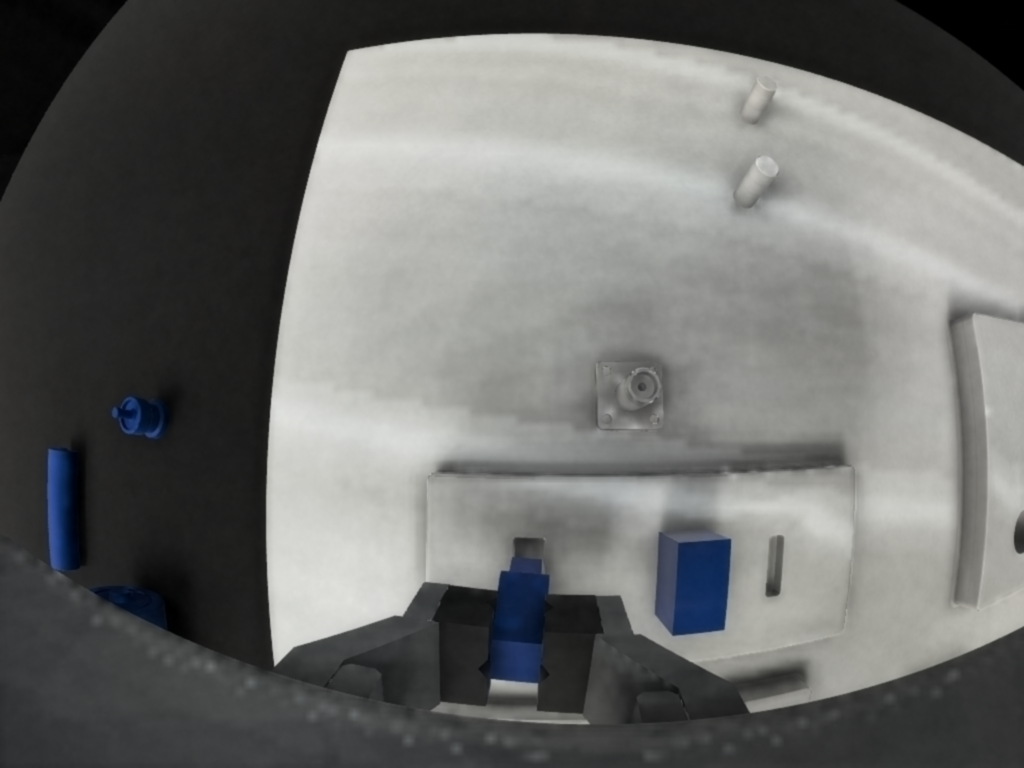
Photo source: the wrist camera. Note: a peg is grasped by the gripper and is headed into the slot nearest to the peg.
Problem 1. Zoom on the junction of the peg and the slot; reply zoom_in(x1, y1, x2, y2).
zoom_in(420, 500, 600, 680)
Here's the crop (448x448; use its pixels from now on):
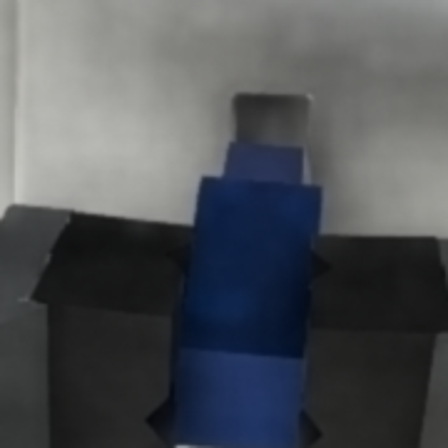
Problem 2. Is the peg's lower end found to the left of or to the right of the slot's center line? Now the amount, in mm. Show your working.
Leading end at (259, 232), slot at (269, 192)
Gap along the axis ≈ 5.6 mm
Pushed straight in, it lands at (260, 216)
Its miss has a component of 8.1 px to the left
Scale that way ≈ 10.49 px/mm
Offset = 8.1 / 10.49 = 0.8 mm
=> 0.8 mm left
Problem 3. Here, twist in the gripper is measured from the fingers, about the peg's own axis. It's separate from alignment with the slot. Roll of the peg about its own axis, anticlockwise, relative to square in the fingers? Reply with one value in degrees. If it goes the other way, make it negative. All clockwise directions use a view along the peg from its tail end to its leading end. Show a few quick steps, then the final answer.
Across its leading end, its midline runs from (222, 229) to (296, 235)
Square in the fingers, that would run from (222, 229) to (296, 234)
So it's rolled about 1° clockwise
=> -1
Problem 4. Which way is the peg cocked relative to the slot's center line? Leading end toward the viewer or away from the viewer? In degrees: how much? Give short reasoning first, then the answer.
If it were straight, the peg would be seen about 16° from end-on
It's seen about 31° from end-on
Its tail end leans 31 - 16 = 15° away from the viewer, so its leading end points toward the viewer
=> 15° toward
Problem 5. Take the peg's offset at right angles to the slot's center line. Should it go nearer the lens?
Yes
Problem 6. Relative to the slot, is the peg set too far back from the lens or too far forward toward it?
Too far back from the lens, 2.5 mm.
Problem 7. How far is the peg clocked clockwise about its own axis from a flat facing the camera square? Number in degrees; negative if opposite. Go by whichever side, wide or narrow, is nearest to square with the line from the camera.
-1
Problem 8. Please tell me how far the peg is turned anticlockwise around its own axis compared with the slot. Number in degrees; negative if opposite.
-4
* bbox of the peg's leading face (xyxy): [216, 141, 305, 315]
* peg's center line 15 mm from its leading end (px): (247, 326)
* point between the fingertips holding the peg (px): (251, 295)
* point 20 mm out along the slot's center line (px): (267, 253)
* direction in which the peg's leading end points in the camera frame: [0.08, -0.09, 0.99]
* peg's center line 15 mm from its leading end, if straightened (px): (255, 284)
